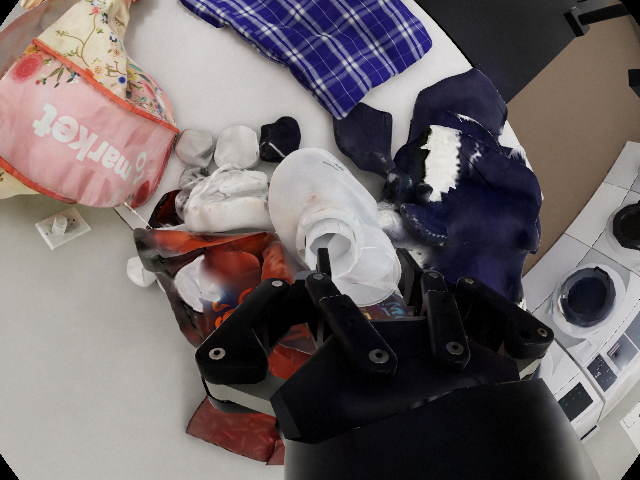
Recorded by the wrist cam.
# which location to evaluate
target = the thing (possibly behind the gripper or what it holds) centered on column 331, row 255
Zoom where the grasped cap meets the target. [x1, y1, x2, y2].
[280, 180, 430, 330]
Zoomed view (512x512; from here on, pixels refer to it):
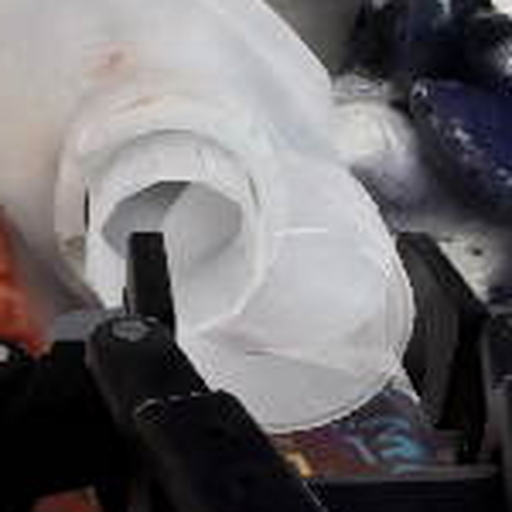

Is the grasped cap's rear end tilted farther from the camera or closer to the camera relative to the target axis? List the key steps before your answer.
If it were straight, the grasped cap would be seen about 26° from end-on
It's seen about 31° from end-on
Its rear end leans 31 - 26 = 5° farther from the camera, so its leading end points closer to the camera
Answer: Farther

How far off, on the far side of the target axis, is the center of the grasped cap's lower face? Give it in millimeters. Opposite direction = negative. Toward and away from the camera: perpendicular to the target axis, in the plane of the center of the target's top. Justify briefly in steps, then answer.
Leading end at [271, 260], target at [176, 257]
Gap along the axis ≈ 22.0 mm
Pushed straight on, it lands at [256, 218]
Its miss has a component of 20.4 px closer to the camera
Scale that way ≈ 4.24 px/mm
Offset = 20.4 / 4.24 = 4.8 mm
Answer: -4.8

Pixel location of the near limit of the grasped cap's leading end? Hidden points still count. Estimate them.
[250, 153]

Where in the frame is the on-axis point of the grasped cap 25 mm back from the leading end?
[292, 334]

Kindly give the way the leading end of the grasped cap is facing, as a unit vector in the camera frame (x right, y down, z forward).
[-0.02, -0.45, 0.89]

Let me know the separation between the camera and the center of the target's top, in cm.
19.7 cm

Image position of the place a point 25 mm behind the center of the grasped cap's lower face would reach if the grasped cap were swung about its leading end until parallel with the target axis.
[291, 321]

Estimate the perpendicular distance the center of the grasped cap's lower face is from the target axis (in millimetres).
19.3 mm
